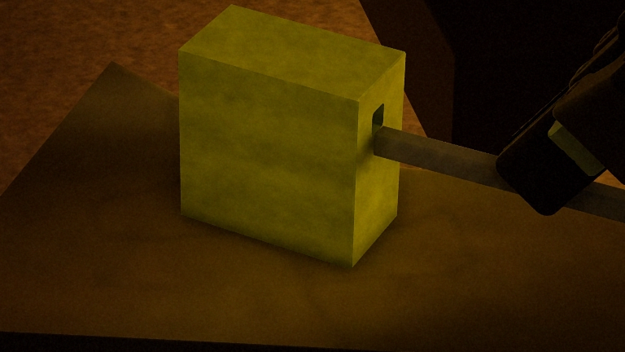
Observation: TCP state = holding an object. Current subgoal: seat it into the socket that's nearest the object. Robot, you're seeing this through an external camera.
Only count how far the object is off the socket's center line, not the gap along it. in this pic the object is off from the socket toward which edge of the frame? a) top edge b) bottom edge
b
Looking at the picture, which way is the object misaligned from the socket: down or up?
Down
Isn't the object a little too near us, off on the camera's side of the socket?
No
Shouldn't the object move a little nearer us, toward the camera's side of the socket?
Yes
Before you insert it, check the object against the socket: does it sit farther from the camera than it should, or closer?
Farther
